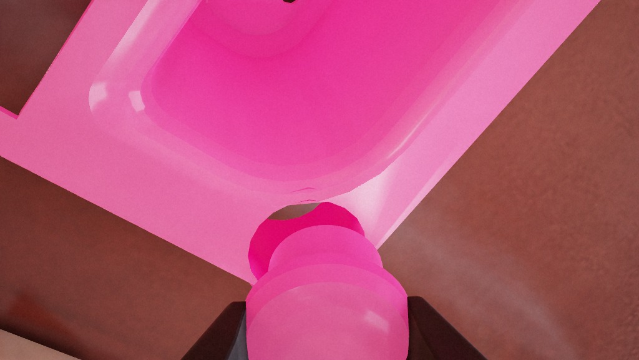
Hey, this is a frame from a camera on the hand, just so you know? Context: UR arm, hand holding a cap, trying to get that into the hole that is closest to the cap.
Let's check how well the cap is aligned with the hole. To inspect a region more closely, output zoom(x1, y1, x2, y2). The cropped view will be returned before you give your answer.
zoom(200, 80, 480, 360)
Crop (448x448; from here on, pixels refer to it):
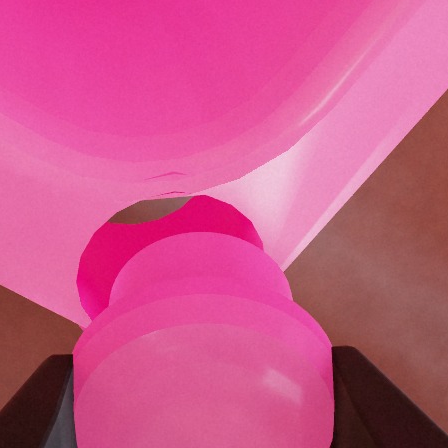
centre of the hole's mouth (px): (172,273)
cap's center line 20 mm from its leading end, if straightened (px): (240,422)
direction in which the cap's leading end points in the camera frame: [-0.01, -0.49, 0.87]

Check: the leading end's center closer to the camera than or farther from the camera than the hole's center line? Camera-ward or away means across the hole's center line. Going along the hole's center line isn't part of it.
farther

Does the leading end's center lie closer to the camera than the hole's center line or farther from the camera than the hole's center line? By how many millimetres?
farther, 1 mm
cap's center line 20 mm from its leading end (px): (204,427)
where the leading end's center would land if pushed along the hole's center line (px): (188,272)

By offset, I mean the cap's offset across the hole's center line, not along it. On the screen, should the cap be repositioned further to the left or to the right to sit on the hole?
It should be repositioned further to the left.

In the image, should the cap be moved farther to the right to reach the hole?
No

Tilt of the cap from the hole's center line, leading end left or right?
right
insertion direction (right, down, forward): [-0.20, -0.47, 0.86]
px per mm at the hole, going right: 8.0
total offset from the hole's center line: 2 mm
